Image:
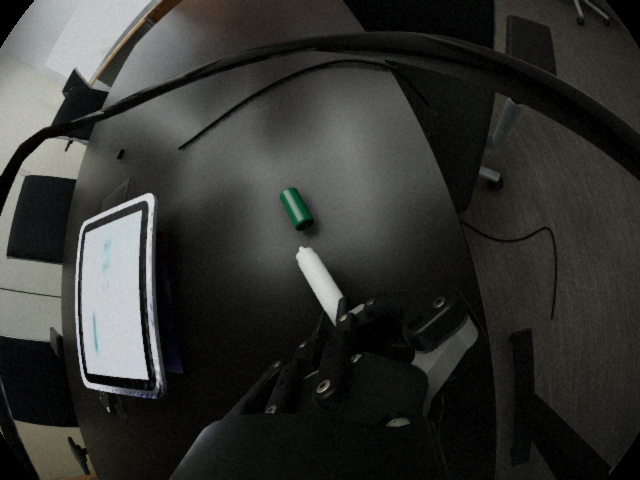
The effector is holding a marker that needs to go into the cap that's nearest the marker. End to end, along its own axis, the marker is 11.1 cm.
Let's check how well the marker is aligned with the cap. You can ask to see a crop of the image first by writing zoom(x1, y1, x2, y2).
zoom(200, 200, 320, 320)
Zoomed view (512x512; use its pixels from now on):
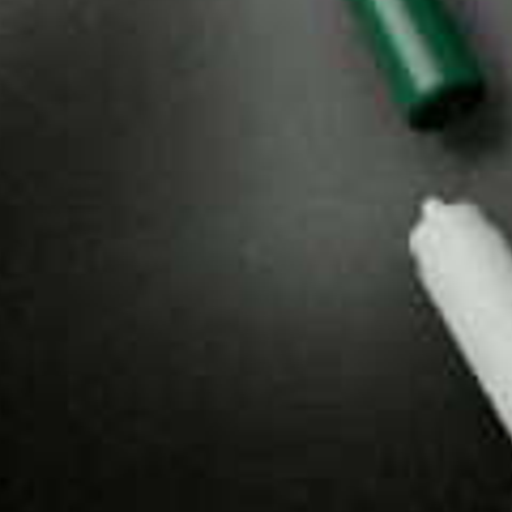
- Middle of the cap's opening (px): (449, 108)
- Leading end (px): (429, 201)
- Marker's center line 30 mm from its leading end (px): (504, 327)
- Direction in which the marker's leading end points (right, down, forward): [-0.48, -0.74, 0.48]
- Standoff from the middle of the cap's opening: 22.7 mm
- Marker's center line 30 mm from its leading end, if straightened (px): (499, 337)
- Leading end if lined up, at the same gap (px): (497, 197)
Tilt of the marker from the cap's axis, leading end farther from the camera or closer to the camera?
Farther
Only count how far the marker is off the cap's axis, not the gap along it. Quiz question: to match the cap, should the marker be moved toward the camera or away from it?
Away from it
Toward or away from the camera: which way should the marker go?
Away from the camera
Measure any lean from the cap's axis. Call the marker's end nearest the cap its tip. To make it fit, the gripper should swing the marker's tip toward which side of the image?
Right
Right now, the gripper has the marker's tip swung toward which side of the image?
Left
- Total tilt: 8°
